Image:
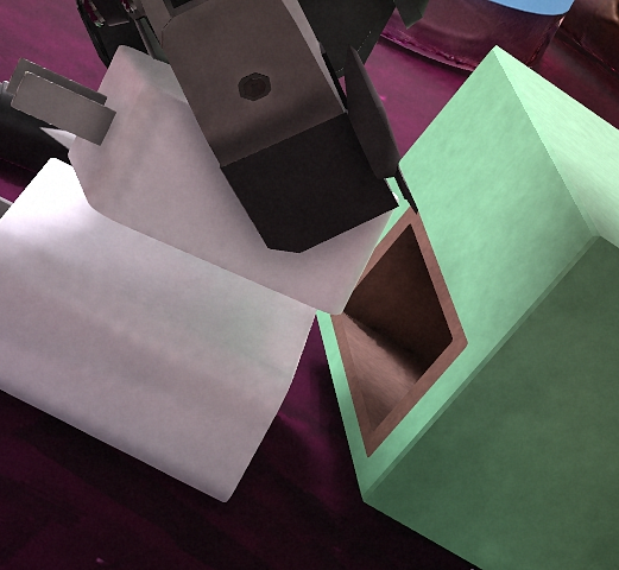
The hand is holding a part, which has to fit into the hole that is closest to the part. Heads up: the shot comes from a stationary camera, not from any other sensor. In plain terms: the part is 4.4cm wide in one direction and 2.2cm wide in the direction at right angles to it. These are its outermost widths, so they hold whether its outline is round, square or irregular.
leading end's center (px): (346, 229)
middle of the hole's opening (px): (392, 323)
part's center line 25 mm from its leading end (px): (219, 172)
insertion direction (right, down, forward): [0.81, 0.48, 0.34]
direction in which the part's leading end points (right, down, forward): [0.88, 0.38, 0.28]

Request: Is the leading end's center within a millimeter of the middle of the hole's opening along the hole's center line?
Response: no
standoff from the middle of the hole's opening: 23.9 mm
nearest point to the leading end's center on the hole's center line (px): (290, 260)
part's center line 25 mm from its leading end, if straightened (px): (230, 156)
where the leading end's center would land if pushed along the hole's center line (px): (450, 295)

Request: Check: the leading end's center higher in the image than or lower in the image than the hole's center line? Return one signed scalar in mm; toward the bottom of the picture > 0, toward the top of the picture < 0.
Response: -9.9

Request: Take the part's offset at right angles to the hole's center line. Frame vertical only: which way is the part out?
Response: Toward the top

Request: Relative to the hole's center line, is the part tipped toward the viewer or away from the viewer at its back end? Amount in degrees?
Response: away, 4°

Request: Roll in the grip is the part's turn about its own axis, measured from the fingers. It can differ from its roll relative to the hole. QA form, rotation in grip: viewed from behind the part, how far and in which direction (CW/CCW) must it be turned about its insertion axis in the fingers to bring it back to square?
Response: 11° CW

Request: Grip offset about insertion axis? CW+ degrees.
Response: -11°

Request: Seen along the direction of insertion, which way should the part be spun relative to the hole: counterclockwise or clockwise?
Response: It should be spun clockwise.

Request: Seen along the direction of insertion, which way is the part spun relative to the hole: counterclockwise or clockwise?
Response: It's spun counterclockwise.

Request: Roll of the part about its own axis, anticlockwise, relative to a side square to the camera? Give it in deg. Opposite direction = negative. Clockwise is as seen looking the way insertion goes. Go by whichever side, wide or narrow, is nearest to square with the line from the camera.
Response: -8

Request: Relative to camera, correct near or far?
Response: Far

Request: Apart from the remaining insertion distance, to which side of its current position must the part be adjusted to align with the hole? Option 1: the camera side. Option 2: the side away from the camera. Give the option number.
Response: 2
